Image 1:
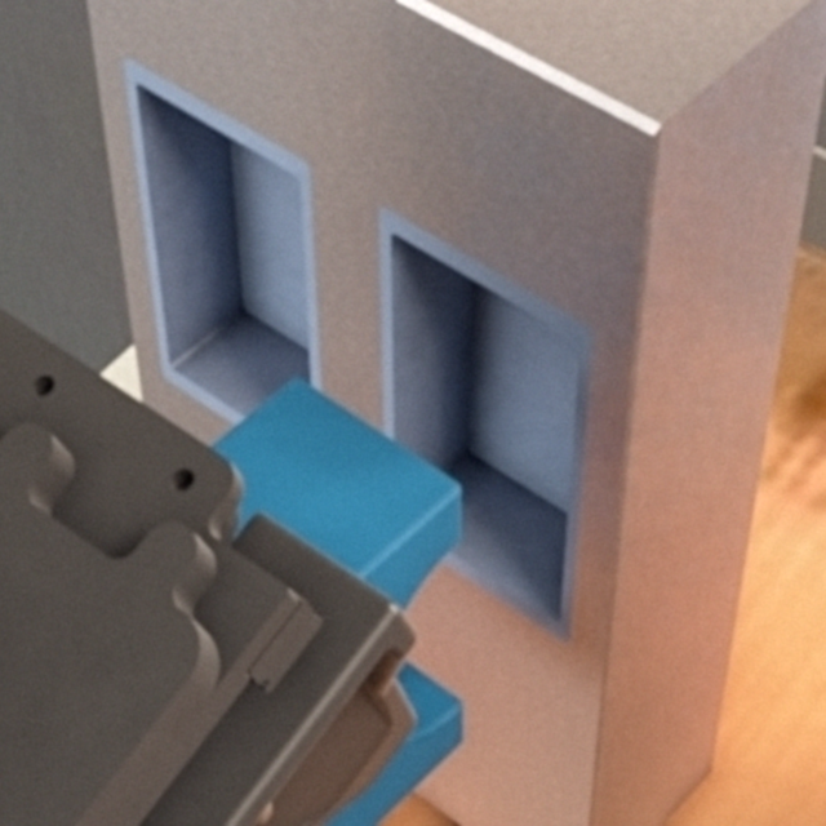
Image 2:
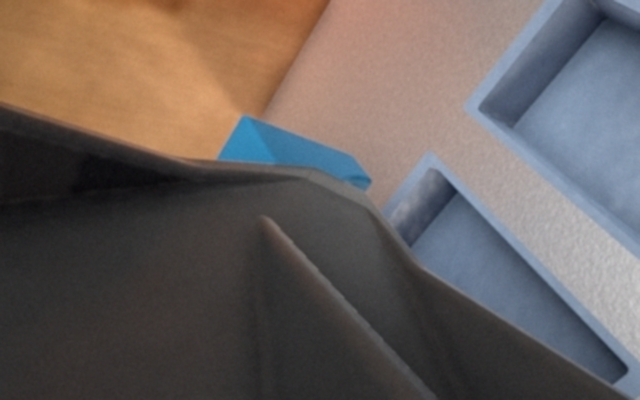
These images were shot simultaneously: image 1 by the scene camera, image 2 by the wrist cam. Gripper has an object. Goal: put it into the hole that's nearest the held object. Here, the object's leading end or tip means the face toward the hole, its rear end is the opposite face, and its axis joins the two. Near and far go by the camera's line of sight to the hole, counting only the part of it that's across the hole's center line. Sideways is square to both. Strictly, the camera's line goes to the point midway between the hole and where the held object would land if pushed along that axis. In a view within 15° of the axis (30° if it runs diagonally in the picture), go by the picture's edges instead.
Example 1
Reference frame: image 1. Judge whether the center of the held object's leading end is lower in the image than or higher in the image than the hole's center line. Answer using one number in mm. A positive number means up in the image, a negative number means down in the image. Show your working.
Leading end at [384, 566], hole at [479, 436]
Gap along the axis ≈ 25.2 mm
Pushed straight in, it lands at [498, 463]
Its miss has a component of 32.4 px down in the image
Scale that way ≈ 6.85 px/mm
Offset = 32.4 / 6.85 = 4.7 mm
So: -4.7
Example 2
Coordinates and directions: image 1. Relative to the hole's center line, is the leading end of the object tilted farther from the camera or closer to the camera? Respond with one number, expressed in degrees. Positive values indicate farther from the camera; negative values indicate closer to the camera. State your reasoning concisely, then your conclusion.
Leading end at [384, 566]
10 mm back along its center line: [335, 609]
If it were straight, that would be at [337, 609]
The difference has a component of 1.0 px farther from the camera
At about 3.18 px/mm, that's 1.0 / 3.18 = 0.3 mm
Its rear end leans asin(0.3 / 10) = 2° that way, so its leading end points closer to the camera
So: -2
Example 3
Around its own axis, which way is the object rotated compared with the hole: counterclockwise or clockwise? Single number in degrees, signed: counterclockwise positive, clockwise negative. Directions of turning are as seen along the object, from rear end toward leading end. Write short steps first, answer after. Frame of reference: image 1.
Across its leading end, its midline runs from [307, 512] to [465, 623]
Matched to the hole, that would run from [306, 511] to [465, 623]
So it's rolled about 0°
So: 0
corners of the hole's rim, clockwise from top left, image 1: [390, 230], [580, 341], [560, 624], [395, 516]
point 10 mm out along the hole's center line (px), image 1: [434, 476]
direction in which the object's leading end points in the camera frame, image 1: [0.67, -0.57, 0.48]
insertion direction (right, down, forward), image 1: [0.65, -0.56, 0.51]
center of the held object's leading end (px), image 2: [376, 294]
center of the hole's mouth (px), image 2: [464, 299]
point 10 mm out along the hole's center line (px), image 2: [439, 297]
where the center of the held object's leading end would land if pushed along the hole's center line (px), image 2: [446, 299]
